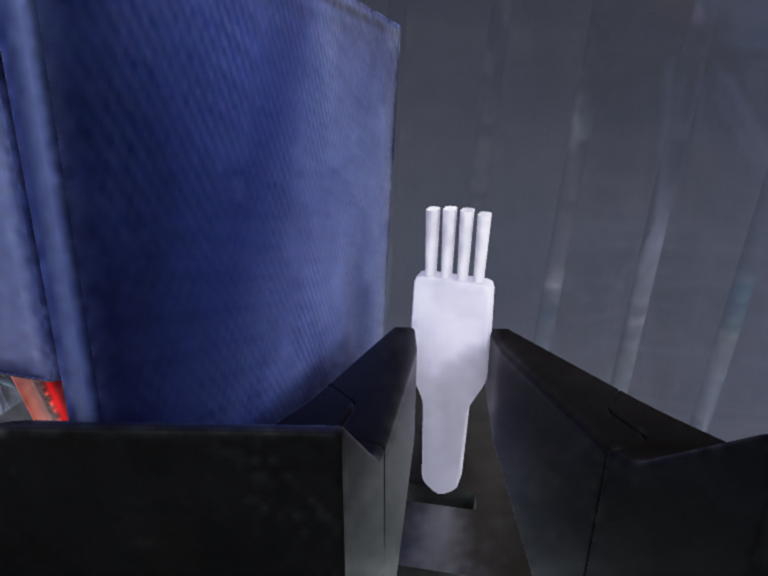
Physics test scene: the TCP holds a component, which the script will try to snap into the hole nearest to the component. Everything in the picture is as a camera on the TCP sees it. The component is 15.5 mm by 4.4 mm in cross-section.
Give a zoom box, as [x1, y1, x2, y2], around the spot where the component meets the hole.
[350, 210, 710, 570]
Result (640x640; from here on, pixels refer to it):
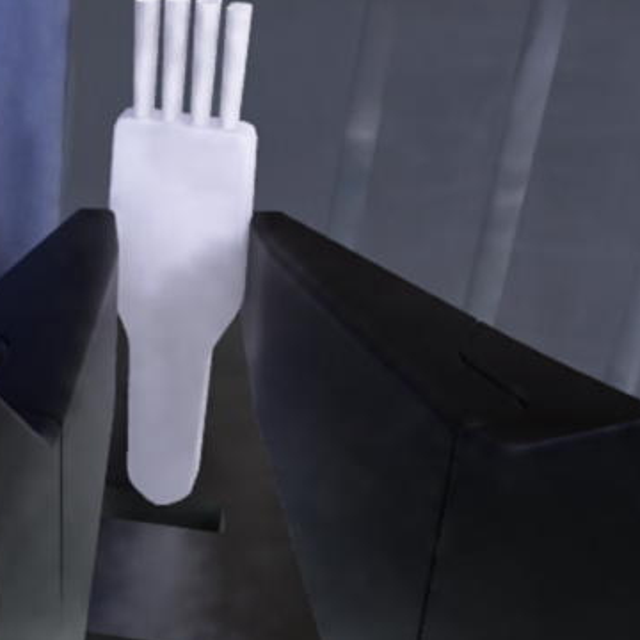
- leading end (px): (161, 495)
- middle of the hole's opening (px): (156, 508)
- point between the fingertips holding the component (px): (163, 255)
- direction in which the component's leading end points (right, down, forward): [-0.01, 0.93, 0.38]
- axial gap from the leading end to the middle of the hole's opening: 2 mm
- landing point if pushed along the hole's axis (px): (160, 509)
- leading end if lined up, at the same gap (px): (157, 494)
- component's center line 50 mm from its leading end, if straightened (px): (193, 109)
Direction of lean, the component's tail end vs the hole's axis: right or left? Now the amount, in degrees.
left, 1 degree
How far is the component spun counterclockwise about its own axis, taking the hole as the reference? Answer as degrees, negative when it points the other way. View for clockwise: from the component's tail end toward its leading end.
-11
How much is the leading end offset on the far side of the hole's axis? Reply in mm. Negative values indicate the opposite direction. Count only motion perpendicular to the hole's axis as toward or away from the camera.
0
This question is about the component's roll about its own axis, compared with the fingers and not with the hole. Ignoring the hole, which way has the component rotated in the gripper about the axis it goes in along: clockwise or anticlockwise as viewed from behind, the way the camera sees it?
clockwise
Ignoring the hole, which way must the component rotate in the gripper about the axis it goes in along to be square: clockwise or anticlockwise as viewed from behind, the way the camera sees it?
anticlockwise
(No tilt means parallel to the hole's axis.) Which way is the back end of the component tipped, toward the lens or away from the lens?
Toward the lens
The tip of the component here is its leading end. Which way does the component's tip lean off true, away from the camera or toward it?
Away
